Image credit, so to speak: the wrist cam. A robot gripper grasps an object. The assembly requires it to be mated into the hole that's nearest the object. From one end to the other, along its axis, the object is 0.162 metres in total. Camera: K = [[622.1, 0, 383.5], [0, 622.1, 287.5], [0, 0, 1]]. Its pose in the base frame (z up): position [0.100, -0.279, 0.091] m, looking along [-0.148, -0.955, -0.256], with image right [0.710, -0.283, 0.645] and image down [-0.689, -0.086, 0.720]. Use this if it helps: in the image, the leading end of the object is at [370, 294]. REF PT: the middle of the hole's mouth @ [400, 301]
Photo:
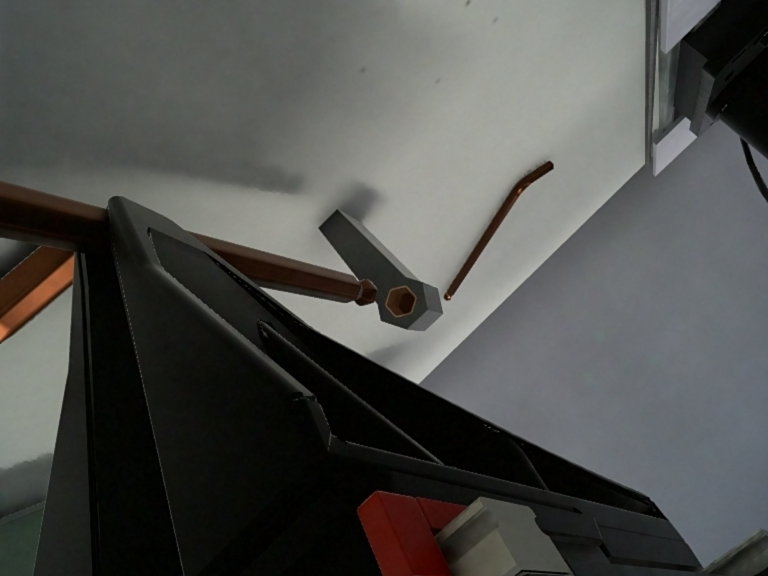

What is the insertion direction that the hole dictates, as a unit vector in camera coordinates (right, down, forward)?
[0.28, 0.09, 0.96]

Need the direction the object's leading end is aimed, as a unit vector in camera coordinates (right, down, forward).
[0.48, 0.13, 0.87]

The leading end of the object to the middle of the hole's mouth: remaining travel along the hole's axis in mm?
25.1 mm

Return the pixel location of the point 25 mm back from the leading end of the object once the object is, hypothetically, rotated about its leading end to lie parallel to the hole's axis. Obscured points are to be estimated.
[343, 287]

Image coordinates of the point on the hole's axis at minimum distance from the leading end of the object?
[380, 296]

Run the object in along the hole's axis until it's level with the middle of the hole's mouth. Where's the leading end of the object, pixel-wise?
[391, 299]

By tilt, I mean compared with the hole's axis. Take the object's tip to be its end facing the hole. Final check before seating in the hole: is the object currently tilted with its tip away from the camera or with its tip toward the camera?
It is tilted with its tip 13° toward the camera.

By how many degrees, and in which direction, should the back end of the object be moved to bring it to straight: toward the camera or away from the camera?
13°, toward the camera

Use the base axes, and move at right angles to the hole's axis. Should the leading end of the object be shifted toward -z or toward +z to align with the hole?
+z

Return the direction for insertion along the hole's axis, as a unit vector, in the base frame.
[0.00, -1.00, 0.00]

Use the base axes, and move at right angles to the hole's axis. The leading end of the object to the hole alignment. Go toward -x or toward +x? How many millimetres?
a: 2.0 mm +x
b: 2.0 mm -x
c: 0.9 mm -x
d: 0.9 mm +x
a

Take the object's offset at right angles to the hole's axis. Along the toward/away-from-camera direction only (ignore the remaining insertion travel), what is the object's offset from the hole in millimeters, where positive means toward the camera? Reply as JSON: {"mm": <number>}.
{"mm": -3.4}

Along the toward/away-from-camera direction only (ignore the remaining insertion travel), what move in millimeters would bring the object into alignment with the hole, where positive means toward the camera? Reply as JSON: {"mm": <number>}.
{"mm": 3.4}

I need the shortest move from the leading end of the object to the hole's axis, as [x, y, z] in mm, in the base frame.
[2.0, 0.0, 2.7]
